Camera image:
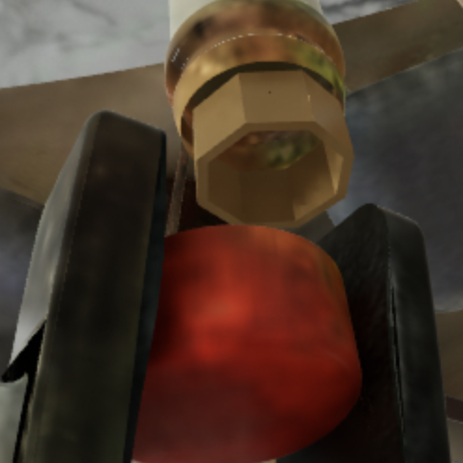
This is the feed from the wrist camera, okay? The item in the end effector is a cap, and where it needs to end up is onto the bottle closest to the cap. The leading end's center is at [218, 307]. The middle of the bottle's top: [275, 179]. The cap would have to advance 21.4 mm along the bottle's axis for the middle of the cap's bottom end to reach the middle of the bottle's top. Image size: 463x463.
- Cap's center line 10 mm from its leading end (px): [230, 387]
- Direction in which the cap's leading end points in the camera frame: [-0.14, -0.70, 0.70]
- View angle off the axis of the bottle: 47.5°
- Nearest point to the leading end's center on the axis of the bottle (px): [298, 323]
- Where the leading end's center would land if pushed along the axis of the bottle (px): [205, 159]
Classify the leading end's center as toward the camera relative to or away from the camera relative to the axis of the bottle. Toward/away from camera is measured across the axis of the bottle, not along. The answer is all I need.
Toward
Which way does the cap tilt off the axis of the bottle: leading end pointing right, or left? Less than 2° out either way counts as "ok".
Left
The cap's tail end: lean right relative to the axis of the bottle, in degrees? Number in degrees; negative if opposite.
2.7
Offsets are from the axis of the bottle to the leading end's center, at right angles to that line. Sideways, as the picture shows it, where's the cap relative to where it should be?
Too far left
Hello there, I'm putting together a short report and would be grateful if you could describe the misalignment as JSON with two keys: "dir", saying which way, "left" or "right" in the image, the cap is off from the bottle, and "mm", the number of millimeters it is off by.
{"dir": "left", "mm": 8}
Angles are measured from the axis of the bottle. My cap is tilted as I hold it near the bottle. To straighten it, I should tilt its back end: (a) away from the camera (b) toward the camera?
a
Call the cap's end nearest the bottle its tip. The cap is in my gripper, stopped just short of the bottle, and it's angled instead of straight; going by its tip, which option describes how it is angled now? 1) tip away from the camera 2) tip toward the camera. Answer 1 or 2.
1
